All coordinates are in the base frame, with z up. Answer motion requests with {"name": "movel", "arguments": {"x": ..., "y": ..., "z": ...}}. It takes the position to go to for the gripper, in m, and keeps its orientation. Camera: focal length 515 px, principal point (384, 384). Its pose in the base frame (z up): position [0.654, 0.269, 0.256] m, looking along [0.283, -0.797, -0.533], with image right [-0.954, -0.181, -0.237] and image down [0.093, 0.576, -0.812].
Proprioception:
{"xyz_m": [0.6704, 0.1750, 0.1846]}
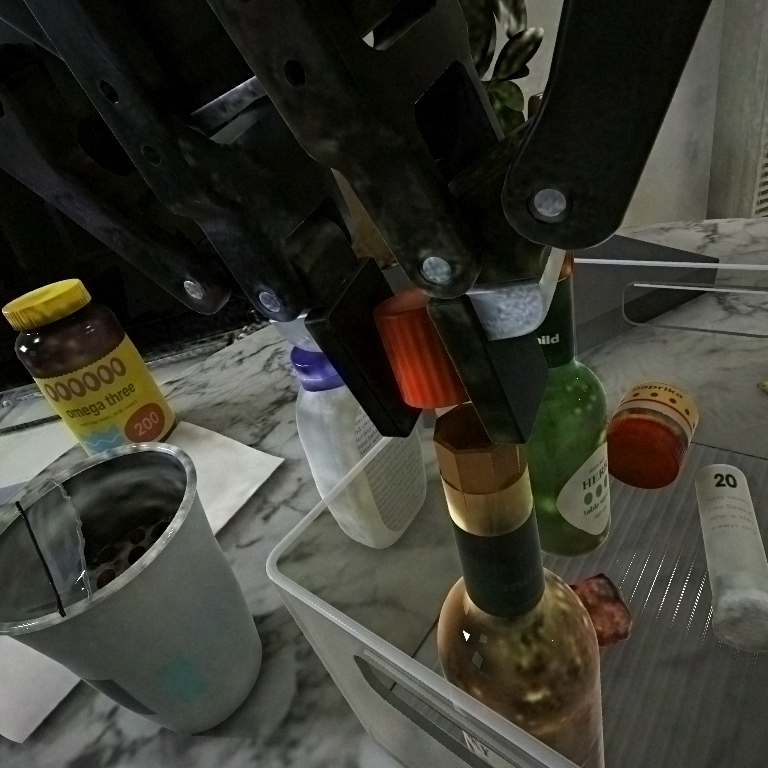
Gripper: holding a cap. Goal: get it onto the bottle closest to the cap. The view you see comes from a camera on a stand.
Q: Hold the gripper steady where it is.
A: {"name": "movel", "arguments": {"x": 0.6704, "y": 0.1750, "z": 0.1846}}
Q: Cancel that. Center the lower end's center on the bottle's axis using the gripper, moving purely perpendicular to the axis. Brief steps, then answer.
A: Now at [0.6704, 0.1750, 0.1846]
Move by [-0.0036, 0.0033, 0.0000]
x: 0.6704 - 0.0036 = 0.6668
y: 0.1750 + 0.0033 = 0.1783
z: 0.1846 + 0.0000 = 0.1846
=> {"name": "movel", "arguments": {"x": 0.6668, "y": 0.1783, "z": 0.1846}}
